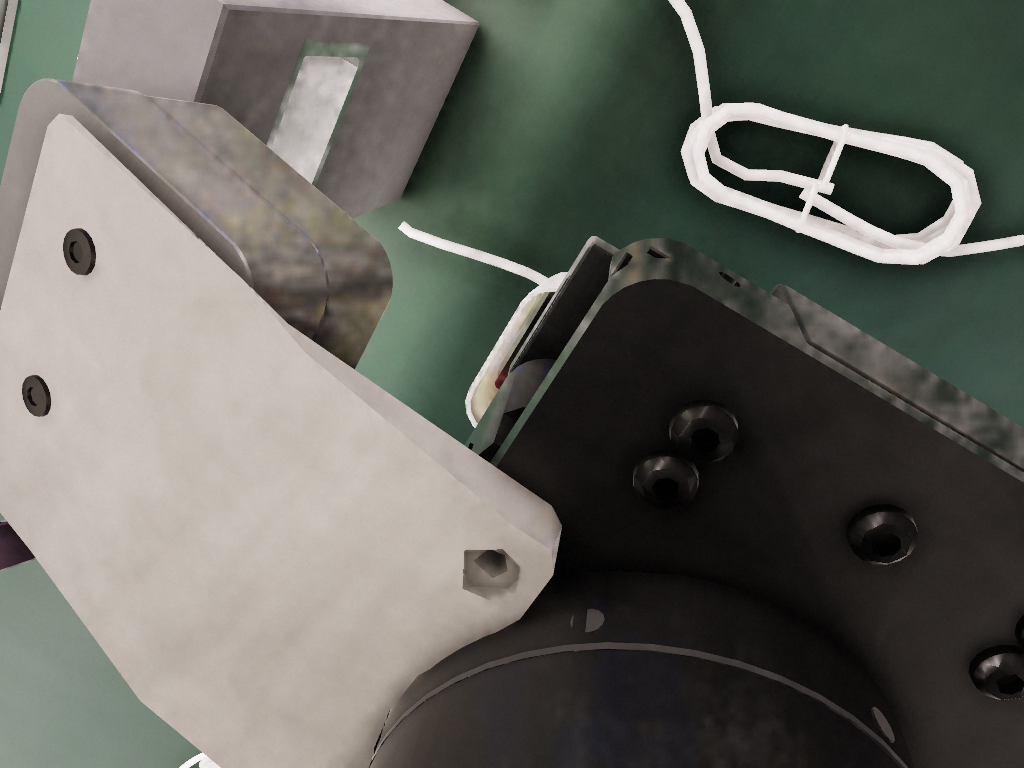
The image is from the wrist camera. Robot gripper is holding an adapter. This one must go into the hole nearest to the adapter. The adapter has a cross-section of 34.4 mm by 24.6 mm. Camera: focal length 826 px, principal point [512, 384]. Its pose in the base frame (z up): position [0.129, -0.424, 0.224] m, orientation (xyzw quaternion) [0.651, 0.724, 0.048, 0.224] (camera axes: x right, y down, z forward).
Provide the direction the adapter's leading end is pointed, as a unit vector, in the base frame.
[-0.44, -0.90, 0.01]

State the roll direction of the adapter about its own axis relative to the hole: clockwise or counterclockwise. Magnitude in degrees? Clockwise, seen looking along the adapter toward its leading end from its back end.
clockwise, 6.9°

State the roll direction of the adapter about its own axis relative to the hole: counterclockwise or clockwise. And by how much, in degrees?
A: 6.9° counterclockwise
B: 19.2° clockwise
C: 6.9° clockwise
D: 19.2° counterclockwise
C

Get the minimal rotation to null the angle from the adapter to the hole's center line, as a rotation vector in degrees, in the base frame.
[0, 0, 1]

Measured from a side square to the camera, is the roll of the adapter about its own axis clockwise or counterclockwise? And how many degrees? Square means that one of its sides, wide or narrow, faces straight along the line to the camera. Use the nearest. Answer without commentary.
counterclockwise, 17.3°

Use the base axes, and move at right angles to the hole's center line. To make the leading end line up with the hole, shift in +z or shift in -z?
-z

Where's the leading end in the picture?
[507, 333]

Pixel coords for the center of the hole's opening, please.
[305, 134]

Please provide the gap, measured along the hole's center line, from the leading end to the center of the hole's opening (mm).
58 mm

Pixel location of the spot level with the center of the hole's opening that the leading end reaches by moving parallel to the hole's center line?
[273, 188]
